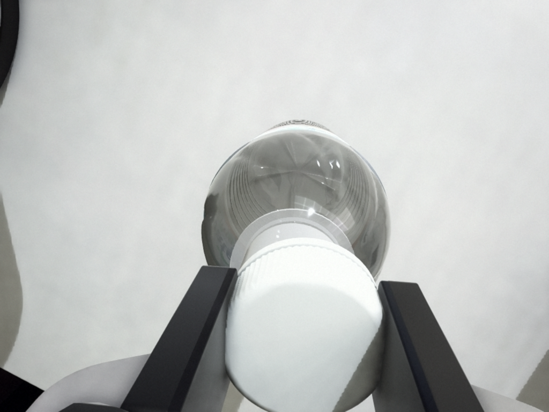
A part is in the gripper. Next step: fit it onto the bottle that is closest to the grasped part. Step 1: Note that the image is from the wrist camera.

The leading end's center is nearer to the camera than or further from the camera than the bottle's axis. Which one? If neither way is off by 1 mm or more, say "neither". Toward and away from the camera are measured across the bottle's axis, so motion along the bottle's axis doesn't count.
neither

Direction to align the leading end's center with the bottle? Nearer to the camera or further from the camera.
Further

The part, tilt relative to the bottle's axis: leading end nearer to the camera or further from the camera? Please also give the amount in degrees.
Nearer, 3°

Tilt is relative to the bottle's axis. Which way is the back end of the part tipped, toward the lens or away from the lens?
Away from the lens

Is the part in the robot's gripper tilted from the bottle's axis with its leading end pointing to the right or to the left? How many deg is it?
0°

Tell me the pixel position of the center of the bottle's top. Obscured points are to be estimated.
(292, 272)

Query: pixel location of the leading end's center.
(303, 307)

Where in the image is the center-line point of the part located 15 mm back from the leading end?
(304, 353)

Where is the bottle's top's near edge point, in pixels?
(293, 209)

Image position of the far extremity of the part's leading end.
(301, 371)

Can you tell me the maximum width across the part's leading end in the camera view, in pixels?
150 px

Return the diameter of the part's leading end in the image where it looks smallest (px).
133 px

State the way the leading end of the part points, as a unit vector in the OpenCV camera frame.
[0.06, -0.28, 0.96]

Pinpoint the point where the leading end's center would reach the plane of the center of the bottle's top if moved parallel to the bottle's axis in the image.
(302, 270)

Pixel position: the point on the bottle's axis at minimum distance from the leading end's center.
(290, 310)
